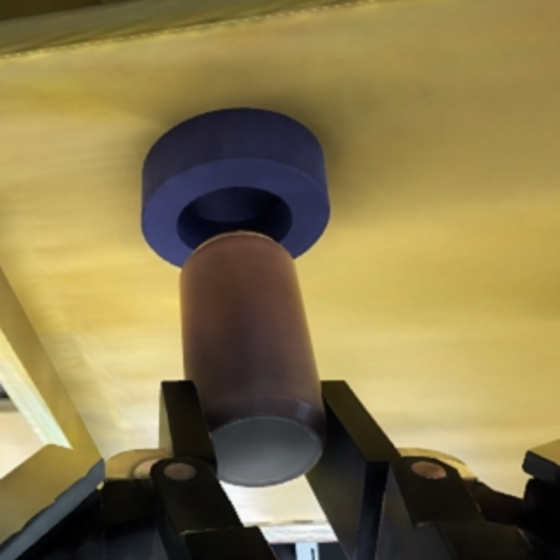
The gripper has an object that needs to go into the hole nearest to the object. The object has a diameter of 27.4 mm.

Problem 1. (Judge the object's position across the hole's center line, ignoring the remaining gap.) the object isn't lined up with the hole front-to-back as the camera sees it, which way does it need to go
back, away from the camera

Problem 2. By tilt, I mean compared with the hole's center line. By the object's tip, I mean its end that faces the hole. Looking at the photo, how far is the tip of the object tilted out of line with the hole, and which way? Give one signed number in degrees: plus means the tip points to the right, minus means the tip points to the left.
-3.1°

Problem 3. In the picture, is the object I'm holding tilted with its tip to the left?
Yes

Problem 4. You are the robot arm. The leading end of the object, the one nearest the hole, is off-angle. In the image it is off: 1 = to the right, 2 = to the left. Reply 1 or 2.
2

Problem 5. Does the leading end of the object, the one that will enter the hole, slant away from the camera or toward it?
away
